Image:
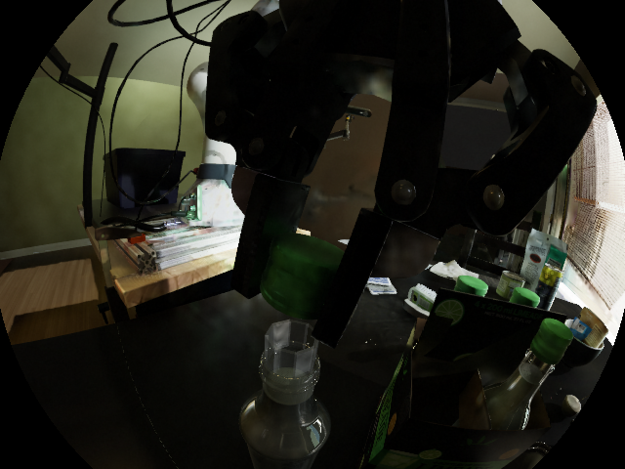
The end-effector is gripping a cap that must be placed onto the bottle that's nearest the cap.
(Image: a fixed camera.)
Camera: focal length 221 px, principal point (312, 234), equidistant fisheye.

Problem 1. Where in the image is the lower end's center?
(297, 295)

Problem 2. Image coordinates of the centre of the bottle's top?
(292, 335)

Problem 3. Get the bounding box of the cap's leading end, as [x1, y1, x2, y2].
[259, 275, 333, 320]

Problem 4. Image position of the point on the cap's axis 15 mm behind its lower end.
(311, 254)

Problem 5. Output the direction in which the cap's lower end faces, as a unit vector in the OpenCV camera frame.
[-0.31, 0.92, 0.24]

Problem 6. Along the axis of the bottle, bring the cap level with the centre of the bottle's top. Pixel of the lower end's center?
(293, 335)

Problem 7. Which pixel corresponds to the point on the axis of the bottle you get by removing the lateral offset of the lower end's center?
(296, 295)

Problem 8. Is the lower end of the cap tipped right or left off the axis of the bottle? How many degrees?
left, 12°

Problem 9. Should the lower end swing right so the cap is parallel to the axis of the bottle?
yes

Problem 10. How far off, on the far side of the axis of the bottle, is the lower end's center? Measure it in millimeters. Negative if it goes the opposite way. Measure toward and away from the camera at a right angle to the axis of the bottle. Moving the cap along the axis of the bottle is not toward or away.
-0.2

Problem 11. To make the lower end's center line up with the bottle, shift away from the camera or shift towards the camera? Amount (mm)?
away, 0.2 mm

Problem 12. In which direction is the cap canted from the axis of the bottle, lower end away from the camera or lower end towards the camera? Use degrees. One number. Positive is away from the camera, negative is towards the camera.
1
